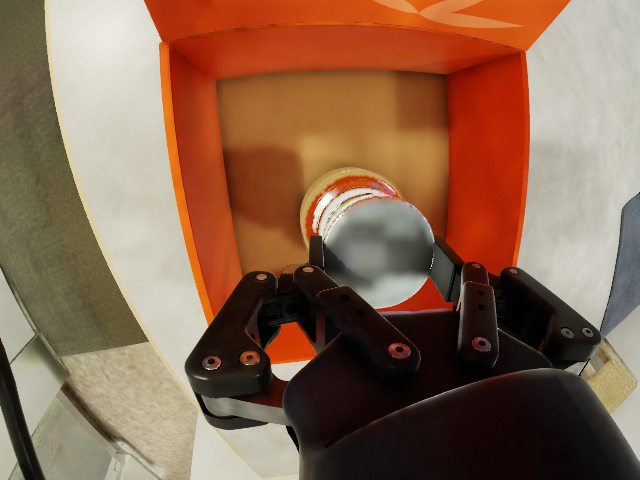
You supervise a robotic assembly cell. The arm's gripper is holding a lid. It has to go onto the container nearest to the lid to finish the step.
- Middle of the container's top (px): [366, 236]
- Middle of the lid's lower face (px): [376, 249]
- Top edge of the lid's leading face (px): [378, 194]
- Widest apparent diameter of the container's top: 87 px
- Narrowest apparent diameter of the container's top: 79 px
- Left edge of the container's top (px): [322, 238]
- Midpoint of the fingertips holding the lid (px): [376, 247]
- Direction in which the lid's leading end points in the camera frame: [0.00, -0.19, 0.98]
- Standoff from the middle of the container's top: 28.1 mm
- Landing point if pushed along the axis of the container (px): [363, 234]
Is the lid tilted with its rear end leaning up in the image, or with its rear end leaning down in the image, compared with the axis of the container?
Up
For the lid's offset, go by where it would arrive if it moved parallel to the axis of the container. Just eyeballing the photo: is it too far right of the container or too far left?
It's too far left.
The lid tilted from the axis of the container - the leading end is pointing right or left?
Right
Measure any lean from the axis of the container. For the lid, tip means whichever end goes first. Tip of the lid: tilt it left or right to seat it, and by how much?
Left by 8°
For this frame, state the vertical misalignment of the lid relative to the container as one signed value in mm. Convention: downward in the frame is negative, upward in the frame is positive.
+1.8 mm
